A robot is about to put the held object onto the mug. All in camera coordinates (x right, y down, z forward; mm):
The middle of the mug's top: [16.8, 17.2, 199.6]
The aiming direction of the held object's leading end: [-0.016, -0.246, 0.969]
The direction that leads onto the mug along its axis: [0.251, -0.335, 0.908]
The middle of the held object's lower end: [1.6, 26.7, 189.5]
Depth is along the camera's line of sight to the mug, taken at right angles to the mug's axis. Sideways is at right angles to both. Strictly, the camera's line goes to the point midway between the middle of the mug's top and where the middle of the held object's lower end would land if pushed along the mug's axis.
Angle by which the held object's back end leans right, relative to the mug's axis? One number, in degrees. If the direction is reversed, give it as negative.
12
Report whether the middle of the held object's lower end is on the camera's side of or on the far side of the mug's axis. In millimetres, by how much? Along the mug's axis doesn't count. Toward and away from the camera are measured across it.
far side, 9.2 mm
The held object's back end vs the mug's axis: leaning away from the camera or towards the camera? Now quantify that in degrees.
towards, 12°
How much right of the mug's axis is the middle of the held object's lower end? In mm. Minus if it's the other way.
-8.6
